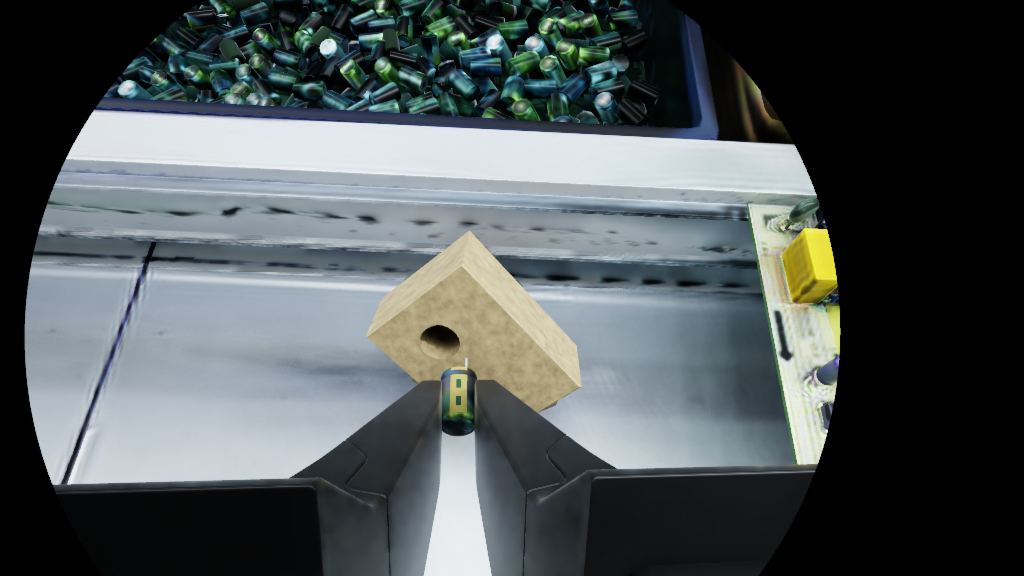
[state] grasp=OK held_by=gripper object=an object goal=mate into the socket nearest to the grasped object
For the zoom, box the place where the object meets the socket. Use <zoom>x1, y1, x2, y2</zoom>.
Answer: <zoom>390, 300, 540, 450</zoom>
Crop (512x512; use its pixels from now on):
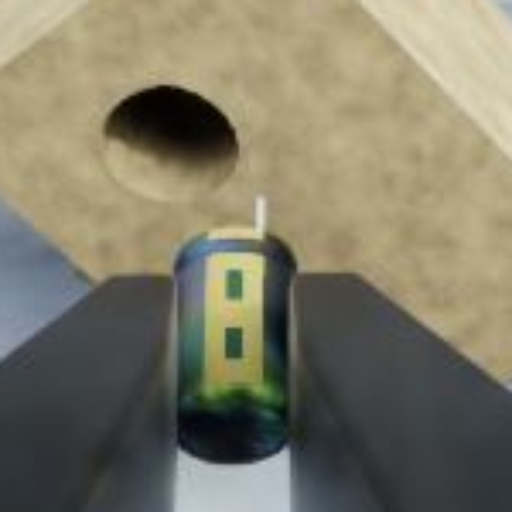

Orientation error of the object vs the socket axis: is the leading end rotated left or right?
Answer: Left

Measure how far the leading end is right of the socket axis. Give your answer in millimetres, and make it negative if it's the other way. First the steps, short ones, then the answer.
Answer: Leading end at (236, 216), socket at (169, 145)
Gap along the axis ≈ 7.9 mm
Pushed straight in, it lands at (247, 148)
Its miss has a component of 78.0 px right
Scale that way ≈ 14.0 px/mm
Offset = 78.0 / 14.0 = 5.6 mm
Answer: 5.6

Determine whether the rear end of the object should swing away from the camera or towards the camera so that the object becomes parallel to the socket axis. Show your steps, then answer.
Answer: If it were straight, the object would be seen about 38° from end-on
It's seen about 49° from end-on
Its rear end leans 49 - 38 = 11° away from the camera, so its leading end points towards the camera
Answer: Towards

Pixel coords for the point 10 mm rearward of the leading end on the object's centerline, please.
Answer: (234, 334)

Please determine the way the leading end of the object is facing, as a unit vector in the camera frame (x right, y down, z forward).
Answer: [-0.06, -0.66, 0.75]

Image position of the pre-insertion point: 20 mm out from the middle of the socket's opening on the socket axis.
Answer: (126, 329)

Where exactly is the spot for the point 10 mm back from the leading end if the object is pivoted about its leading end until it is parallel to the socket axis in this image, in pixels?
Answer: (220, 312)

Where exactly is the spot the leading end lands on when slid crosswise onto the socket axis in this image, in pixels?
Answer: (153, 212)
